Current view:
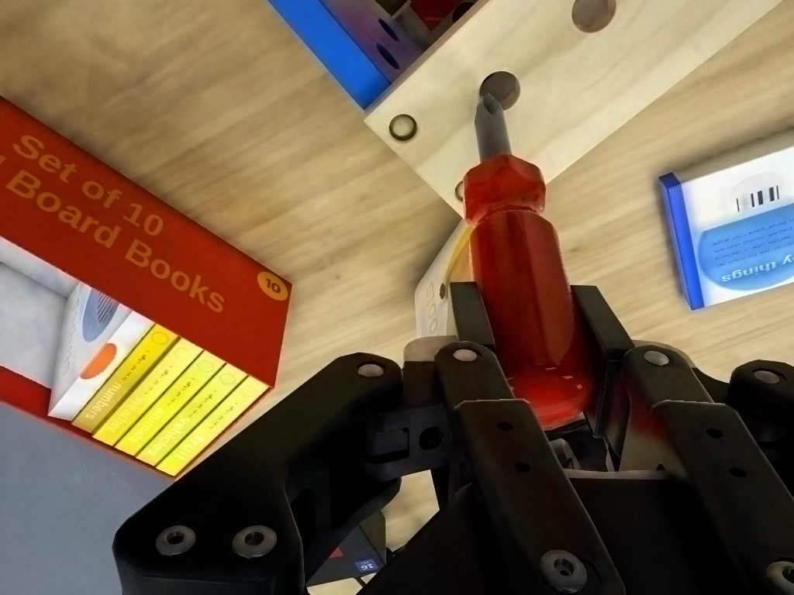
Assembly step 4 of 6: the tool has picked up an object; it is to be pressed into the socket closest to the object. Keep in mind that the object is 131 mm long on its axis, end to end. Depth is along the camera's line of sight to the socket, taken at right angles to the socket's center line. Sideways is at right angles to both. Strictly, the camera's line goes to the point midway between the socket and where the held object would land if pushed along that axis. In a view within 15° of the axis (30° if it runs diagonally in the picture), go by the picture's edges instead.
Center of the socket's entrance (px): [499, 91]
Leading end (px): [485, 97]
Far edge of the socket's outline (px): [506, 109]
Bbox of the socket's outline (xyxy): [479, 71, 520, 111]
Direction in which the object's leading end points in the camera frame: [0.00, -0.72, 0.69]
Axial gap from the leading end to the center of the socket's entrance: 6.3 mm
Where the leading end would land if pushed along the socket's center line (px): [483, 91]
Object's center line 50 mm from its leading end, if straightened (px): [507, 159]
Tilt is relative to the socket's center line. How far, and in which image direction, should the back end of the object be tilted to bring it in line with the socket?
5° to the right
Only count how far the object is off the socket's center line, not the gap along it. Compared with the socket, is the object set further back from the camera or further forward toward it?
Further forward
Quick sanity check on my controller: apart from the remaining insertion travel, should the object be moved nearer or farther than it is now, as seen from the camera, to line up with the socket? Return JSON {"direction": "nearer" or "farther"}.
{"direction": "farther"}
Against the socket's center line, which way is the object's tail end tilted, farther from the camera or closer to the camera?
Farther
